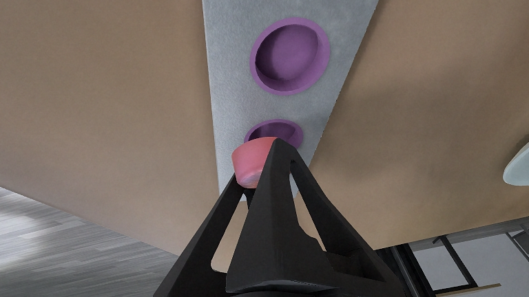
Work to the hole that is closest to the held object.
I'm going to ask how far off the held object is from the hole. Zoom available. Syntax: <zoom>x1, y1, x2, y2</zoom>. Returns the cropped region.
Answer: <zoom>140, 50, 320, 230</zoom>
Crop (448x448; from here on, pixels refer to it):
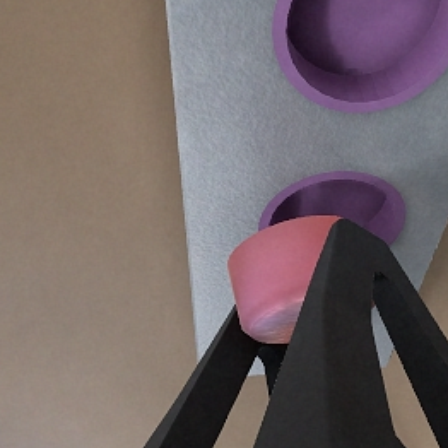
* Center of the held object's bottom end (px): (294,252)
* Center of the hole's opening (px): (332,226)
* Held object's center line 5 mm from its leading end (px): (300,271)
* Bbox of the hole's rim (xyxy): [269, 179, 395, 265]
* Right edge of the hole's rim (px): (396,214)
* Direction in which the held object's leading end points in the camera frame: [-0.27, -0.85, 0.45]

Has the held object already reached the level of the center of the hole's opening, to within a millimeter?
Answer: No
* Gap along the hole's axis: 11.9 mm
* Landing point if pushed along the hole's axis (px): (289,216)

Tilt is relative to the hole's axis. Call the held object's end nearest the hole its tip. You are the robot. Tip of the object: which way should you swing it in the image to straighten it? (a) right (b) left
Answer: a

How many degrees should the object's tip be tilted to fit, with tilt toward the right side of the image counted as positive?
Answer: 7°

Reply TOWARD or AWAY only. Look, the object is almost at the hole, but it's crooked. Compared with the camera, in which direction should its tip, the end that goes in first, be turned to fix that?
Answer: AWAY

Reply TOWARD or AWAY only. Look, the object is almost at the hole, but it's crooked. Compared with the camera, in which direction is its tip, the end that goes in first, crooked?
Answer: TOWARD

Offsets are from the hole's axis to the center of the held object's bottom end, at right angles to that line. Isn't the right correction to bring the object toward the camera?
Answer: No

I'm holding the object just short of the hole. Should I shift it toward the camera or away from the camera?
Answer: I should shift it away from the camera.
